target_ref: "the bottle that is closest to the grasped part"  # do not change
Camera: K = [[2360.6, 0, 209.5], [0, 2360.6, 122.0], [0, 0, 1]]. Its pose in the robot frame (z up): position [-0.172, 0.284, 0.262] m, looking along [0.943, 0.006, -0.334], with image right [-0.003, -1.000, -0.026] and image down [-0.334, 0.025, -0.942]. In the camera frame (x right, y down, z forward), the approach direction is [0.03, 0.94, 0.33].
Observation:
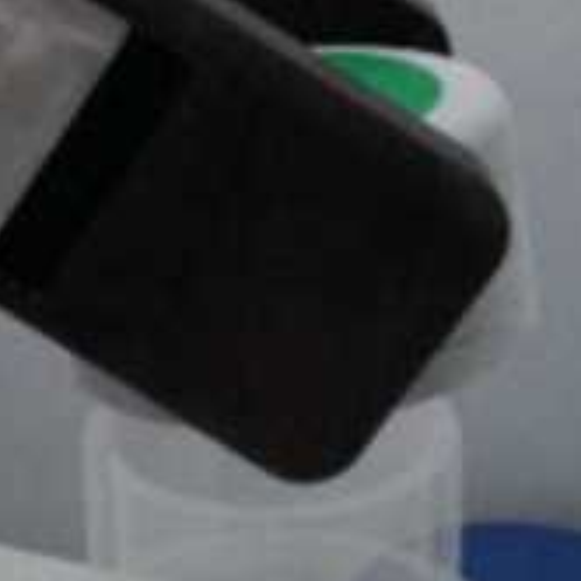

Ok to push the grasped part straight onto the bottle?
No. Tilt the grasped part's upper end 5.5° right and 2.3° towards the camera, pivoting on its bottom. Move the grasped part 2 mm left and 6 mm towards the camera. Then push it straight on.
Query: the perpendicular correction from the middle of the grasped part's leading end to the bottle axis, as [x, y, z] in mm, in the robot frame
[-6.1, 2.2, 0.0]
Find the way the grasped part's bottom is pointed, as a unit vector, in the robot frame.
[-0.04, -0.09, -0.99]
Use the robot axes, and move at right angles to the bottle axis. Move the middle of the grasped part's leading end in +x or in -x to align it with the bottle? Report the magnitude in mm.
-x, 6 mm
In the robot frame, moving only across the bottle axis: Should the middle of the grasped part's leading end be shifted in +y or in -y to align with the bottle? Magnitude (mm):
+y, 2 mm
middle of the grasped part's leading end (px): (299, 330)
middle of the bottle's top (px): (272, 426)
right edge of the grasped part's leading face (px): (535, 306)
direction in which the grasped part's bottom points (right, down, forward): [0.12, 0.95, 0.29]
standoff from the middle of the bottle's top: 4 mm
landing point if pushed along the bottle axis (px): (300, 385)
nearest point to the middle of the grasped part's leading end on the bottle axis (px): (270, 370)
